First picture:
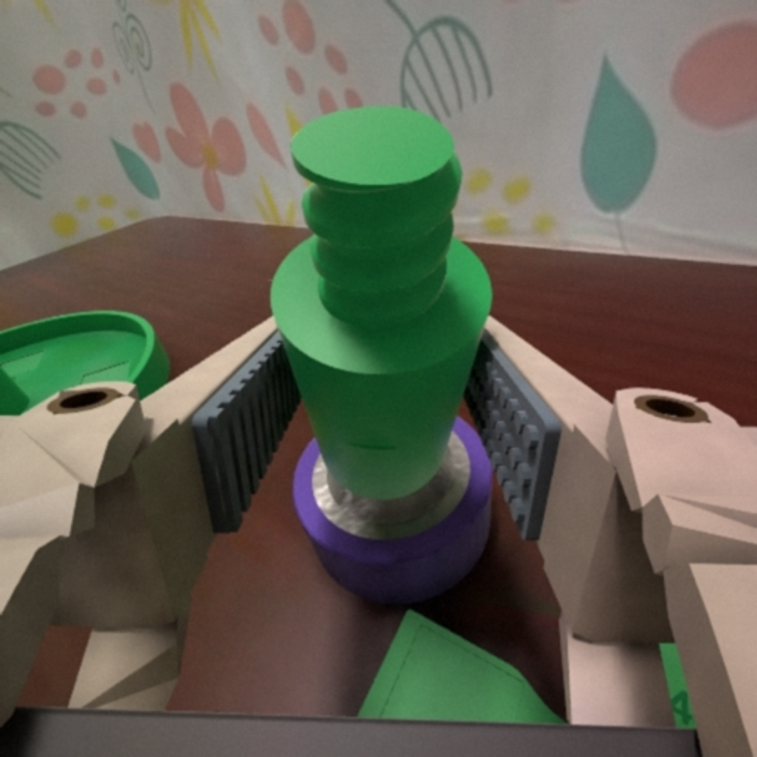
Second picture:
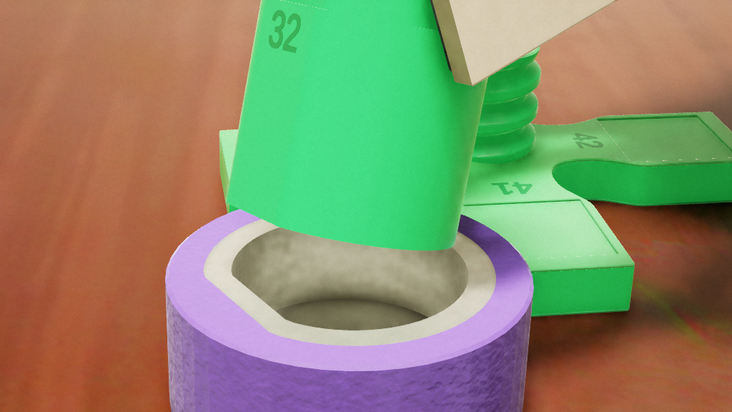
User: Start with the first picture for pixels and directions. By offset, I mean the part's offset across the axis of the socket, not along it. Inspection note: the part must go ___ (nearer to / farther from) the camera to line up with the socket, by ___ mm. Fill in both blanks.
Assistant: Nearer to, 3.2 mm
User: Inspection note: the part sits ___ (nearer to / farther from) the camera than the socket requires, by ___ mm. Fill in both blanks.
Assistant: Farther from, 3.2 mm
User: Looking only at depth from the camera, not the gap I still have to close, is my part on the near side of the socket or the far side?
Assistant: It's on the far side.
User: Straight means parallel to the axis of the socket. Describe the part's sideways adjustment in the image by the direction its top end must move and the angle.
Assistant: Left, 5°
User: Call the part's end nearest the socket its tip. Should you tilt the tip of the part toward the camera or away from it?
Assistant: toward
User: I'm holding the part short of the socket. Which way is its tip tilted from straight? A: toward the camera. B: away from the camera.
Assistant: B
